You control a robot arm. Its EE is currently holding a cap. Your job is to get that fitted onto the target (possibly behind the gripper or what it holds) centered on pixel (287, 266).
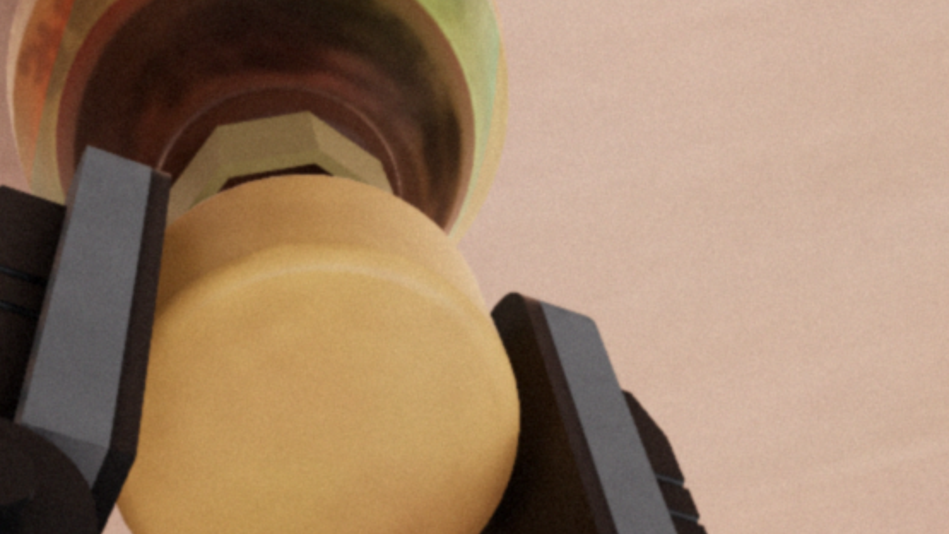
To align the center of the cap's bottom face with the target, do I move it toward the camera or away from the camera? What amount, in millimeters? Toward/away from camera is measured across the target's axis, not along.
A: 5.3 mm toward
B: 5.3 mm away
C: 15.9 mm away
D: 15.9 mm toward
B
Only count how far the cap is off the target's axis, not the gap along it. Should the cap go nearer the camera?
No
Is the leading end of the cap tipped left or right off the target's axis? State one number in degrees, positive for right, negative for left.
-1
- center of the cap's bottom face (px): (298, 349)
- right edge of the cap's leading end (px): (483, 314)
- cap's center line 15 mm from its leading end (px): (317, 437)
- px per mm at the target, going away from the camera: 9.0
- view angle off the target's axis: 23 degrees
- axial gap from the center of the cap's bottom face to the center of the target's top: 29.7 mm
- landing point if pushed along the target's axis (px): (275, 219)
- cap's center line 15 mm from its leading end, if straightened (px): (314, 441)
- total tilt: 1 degree
